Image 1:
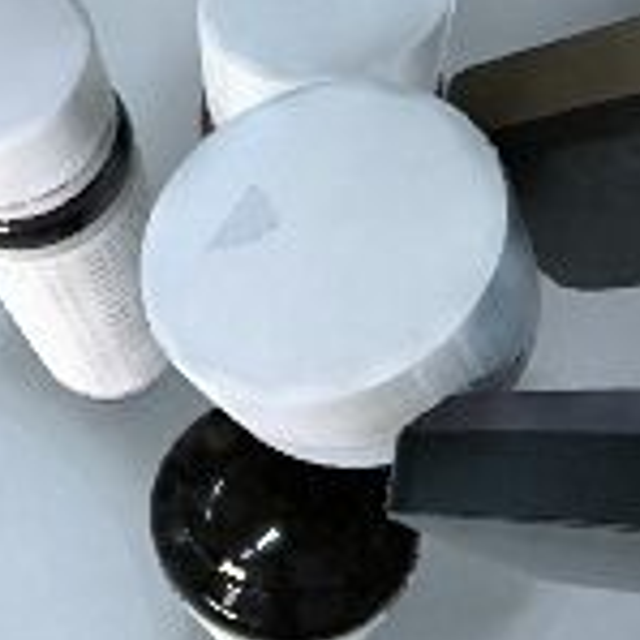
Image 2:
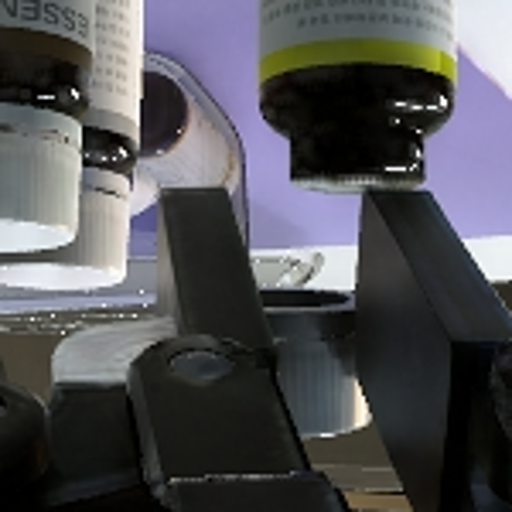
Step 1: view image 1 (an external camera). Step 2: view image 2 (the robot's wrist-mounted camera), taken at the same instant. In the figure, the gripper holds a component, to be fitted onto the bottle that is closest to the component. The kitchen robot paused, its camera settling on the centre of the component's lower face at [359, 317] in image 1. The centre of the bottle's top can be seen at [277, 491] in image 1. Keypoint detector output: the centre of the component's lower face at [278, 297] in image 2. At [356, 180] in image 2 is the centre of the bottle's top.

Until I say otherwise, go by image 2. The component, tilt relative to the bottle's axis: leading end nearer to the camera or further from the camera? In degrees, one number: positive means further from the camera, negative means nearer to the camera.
-15.9
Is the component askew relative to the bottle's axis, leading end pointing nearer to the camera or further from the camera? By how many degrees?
Nearer, 15.9°
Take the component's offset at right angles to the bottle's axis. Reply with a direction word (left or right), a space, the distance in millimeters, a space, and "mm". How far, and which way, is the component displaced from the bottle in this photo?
left 9 mm
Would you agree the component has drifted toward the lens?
Yes
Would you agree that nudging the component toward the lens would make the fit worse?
Yes
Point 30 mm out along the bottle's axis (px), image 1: [270, 373]
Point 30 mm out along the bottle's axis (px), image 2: [359, 438]
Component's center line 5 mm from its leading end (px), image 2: [278, 341]
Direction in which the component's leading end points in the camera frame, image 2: [0.00, -1.00, -0.01]
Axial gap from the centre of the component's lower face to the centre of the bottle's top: 15 mm
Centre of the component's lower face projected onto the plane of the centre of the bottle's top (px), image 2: [278, 169]
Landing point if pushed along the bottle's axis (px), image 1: [347, 385]
